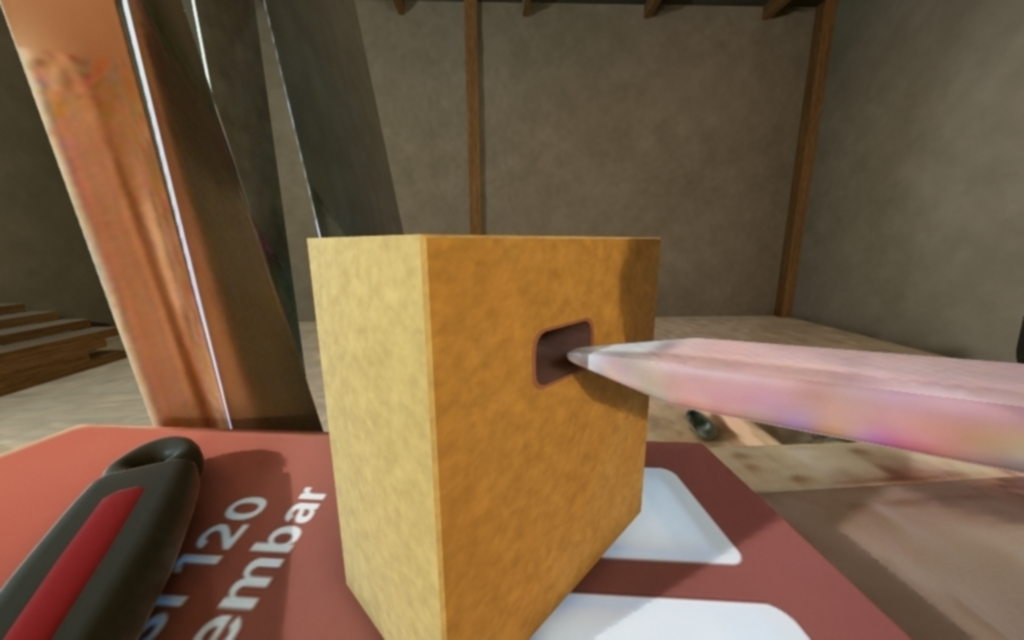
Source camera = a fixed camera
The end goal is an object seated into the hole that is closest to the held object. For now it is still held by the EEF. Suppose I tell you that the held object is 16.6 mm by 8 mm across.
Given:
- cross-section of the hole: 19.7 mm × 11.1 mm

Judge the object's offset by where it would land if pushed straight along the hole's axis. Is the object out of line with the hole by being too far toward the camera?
Yes
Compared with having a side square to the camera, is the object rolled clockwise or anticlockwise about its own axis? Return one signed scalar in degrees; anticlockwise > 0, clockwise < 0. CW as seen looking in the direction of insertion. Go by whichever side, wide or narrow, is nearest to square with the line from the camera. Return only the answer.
19
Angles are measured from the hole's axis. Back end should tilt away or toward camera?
toward
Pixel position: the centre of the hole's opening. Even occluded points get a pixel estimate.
[565, 351]
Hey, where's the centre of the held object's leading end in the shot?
[570, 354]
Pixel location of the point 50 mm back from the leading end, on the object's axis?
[941, 402]
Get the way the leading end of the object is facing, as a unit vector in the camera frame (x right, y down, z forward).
[-0.77, -0.06, 0.64]
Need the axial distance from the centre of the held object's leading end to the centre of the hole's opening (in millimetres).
2.7 mm
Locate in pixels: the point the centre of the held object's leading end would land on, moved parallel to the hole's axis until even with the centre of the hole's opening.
[559, 351]
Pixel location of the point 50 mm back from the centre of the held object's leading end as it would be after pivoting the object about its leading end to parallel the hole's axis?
[941, 442]
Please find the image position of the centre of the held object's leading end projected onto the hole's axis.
[576, 354]
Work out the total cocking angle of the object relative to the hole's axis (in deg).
6°
